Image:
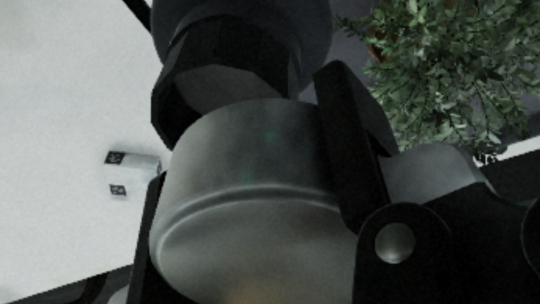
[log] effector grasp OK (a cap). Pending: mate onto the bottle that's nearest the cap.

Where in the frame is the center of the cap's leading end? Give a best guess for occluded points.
(273, 179)
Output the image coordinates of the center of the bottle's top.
(223, 122)
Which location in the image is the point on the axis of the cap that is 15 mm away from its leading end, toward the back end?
(272, 232)
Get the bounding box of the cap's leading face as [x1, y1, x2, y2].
[171, 97, 379, 237]
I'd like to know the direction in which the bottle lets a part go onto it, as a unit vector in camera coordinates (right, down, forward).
[0.07, -0.67, 0.74]
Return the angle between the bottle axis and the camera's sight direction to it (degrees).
41
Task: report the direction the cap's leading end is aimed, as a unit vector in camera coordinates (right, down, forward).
[0.05, -0.68, 0.73]
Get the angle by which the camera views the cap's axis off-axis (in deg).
49
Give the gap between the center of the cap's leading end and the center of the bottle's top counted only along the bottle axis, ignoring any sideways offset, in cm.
2.47
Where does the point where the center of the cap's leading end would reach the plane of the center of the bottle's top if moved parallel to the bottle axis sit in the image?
(277, 115)
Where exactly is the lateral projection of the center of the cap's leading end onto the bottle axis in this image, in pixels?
(209, 185)
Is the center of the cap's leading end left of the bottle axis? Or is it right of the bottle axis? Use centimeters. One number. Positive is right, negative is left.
1.55
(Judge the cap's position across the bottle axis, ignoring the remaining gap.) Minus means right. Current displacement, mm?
-15.5 mm
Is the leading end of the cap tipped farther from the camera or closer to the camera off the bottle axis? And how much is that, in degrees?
1° closer
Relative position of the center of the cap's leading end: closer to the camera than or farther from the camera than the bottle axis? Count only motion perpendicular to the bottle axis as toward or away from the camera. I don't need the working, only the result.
closer
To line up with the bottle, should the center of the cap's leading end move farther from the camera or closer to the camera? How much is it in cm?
0.54 cm farther
